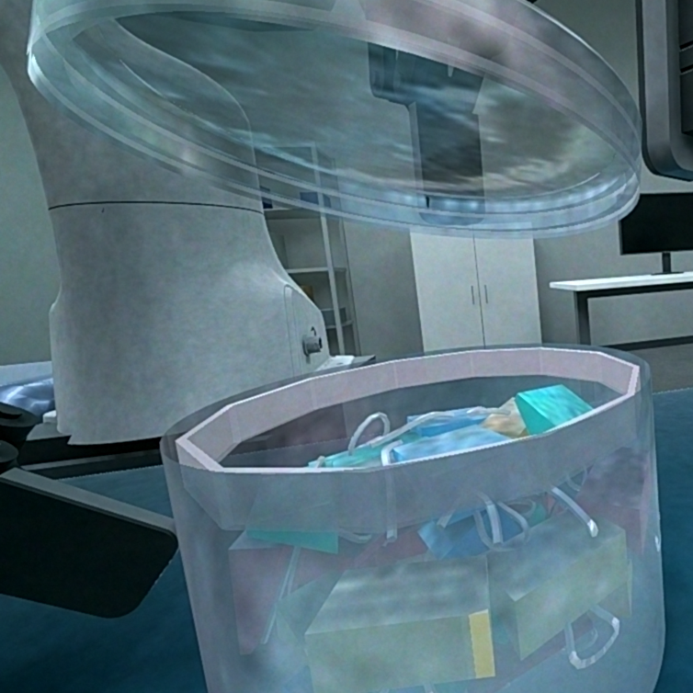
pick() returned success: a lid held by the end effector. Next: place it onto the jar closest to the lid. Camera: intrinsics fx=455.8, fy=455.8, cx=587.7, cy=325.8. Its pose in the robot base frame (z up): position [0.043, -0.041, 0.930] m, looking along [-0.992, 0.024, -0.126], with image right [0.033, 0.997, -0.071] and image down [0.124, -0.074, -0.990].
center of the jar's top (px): (442, 385)
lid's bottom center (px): (401, 184)
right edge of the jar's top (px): (623, 358)
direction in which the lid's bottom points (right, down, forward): [-0.07, 1.00, -0.03]
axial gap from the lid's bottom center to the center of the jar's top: 45.2 mm
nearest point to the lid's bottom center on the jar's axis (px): (419, 186)
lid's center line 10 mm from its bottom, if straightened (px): (395, 135)
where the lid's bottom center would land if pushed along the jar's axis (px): (426, 389)

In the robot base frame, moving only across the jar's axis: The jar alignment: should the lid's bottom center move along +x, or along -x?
-x

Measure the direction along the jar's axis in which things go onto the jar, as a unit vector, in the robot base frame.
[0.00, 0.00, -1.00]

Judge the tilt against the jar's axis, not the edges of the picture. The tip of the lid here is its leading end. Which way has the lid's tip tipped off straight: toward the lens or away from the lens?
Toward the lens, by 6°.

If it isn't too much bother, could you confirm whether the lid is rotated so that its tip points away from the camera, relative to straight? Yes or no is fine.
No

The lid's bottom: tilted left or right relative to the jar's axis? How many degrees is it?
10 deg left

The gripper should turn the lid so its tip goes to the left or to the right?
So the tip goes to the right.

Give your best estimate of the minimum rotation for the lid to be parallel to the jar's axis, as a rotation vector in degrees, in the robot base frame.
[8, 9, 0]

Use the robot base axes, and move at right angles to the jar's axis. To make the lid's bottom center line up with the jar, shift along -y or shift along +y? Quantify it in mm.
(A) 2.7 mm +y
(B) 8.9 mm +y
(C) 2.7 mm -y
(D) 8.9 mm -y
A

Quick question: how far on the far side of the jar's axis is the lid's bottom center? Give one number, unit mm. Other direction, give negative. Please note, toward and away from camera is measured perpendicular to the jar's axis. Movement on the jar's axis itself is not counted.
-2.5
